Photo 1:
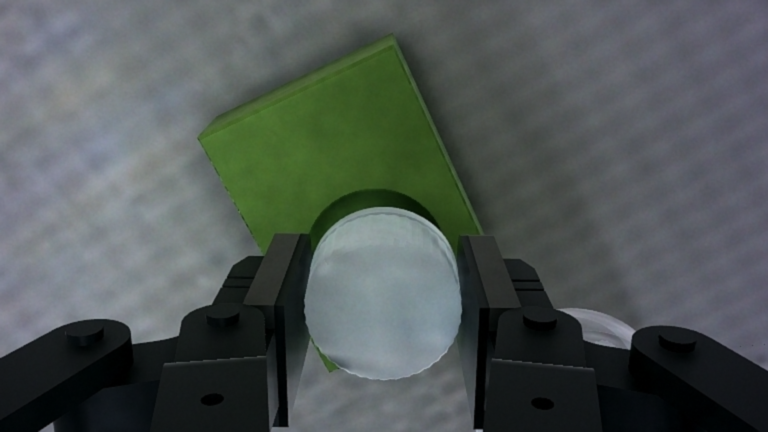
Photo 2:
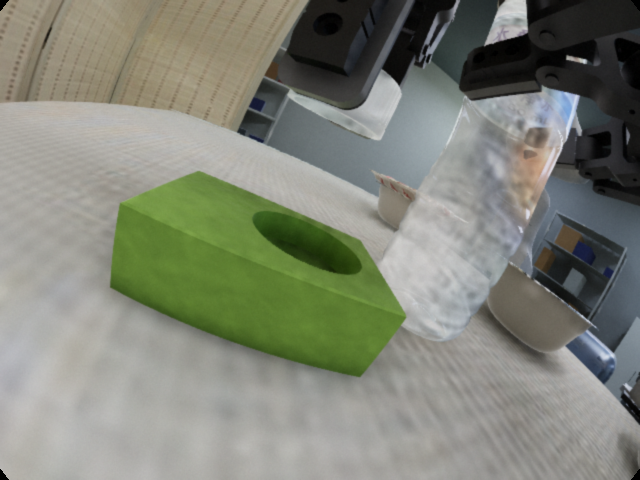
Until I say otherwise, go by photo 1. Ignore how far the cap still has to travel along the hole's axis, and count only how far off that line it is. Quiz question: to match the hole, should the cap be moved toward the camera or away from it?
Away from it
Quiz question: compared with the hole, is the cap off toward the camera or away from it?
Toward it
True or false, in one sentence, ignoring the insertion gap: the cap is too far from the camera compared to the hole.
False, it is not too far from the camera.
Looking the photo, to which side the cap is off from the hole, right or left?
Right
